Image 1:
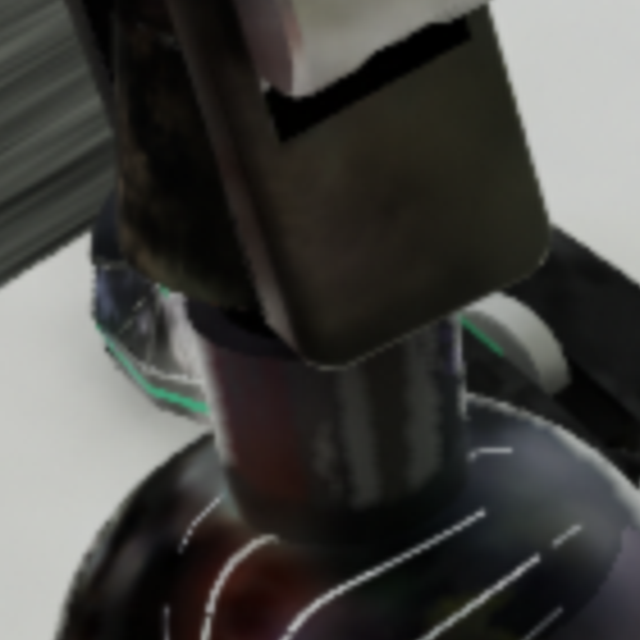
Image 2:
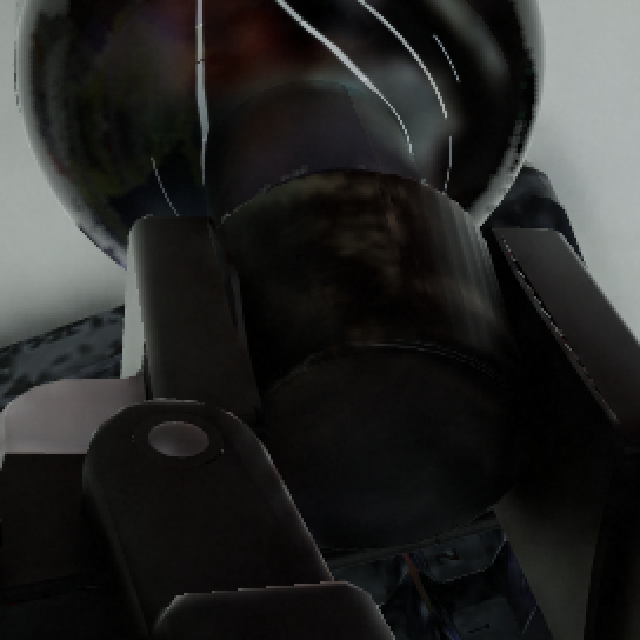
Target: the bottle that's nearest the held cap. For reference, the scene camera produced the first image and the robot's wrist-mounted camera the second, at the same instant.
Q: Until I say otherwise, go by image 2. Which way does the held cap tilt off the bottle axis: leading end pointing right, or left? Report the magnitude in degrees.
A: Right, 2°
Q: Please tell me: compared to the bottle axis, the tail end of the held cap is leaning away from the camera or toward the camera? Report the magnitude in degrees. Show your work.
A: If it were straight, the held cap would be seen about 36° from end-on
It's seen about 45° from end-on
Its tail end leans 45 - 36 = 9° away from the camera, so its leading end points toward the camera
Final answer: Away, 9°
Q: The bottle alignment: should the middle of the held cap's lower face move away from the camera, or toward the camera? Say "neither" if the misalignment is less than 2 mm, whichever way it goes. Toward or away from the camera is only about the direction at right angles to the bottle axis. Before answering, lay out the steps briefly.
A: Image 2: leading end at (338, 280), bottle at (333, 268)
Image 1: leading end at (286, 240), bottle at (320, 287)
Let g be the gap along the axis, d the offset away from image 2's camera, and s the offset to the right in image 2
s ≈ 0.2 mm
In image 2 it looks 1.1 mm out along the axis: 0.59 g + 0.81 d = 1.1
In image 1 it looks 4.1 mm out along the axis: 0.88 g + 0.3 d + 0.38 s = 4.1
Solving: g = 5.5 mm, d = -2.6 mm
Final answer: Away
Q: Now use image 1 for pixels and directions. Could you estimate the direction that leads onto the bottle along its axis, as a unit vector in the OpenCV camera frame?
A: [0.09, 0.88, 0.47]
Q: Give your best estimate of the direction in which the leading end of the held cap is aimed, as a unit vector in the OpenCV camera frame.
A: [-0.04, 0.92, 0.40]
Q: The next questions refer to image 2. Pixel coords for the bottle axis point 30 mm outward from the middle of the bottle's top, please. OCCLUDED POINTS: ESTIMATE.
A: (391, 486)
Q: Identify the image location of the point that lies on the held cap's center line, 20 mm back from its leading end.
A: (373, 452)
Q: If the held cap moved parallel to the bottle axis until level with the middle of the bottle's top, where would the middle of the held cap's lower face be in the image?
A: (329, 246)
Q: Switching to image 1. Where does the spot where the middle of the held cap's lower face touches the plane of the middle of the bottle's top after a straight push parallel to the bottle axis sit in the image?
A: (295, 300)
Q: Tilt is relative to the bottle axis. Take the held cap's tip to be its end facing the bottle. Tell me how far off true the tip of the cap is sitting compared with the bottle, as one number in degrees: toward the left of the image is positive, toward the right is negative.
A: 8°
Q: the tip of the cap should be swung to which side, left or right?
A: right
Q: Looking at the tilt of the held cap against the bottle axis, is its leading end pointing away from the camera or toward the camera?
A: Toward
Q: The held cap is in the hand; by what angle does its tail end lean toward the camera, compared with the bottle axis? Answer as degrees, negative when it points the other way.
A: -3
